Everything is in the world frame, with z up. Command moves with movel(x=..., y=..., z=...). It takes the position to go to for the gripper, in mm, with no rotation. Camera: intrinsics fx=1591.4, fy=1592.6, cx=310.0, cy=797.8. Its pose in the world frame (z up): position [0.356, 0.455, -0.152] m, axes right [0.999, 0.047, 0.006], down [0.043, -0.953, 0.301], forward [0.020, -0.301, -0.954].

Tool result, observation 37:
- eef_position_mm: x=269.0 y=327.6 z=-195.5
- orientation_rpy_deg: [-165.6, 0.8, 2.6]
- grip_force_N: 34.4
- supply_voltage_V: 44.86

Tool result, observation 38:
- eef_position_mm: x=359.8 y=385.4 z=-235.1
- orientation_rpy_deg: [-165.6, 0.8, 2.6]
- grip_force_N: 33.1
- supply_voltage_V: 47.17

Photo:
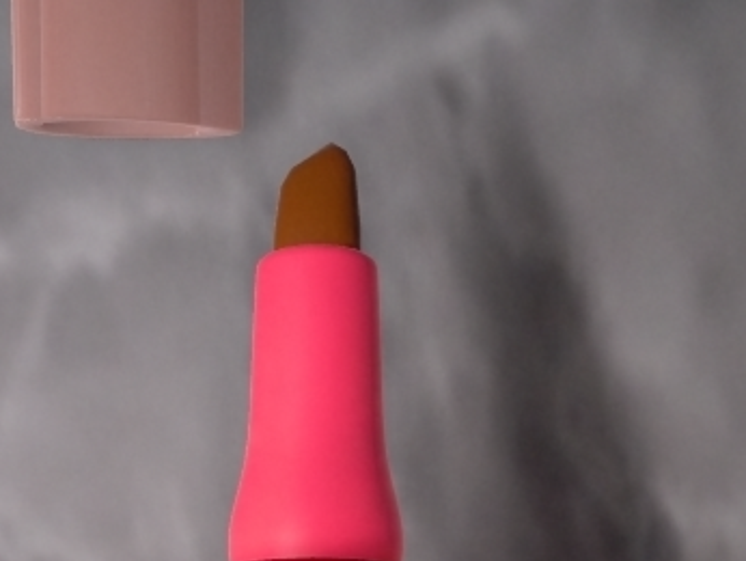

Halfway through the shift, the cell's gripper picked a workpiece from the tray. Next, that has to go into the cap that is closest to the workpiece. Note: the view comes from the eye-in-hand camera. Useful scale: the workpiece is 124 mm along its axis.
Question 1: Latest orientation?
[-165.6, 0.8, 2.6]

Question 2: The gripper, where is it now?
x=359.8 y=385.4 z=-235.1

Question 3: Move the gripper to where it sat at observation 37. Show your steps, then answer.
Now at x=359.8 y=385.4 z=-235.1
Move by x=-90.8 y=-57.8 z=39.6
x: 359.8 - 90.8 = 269.0
y: 385.4 - 57.8 = 327.6
z: -235.1 + 39.6 = -195.5
Answer: movel(x=269.0, y=327.6, z=-195.5)
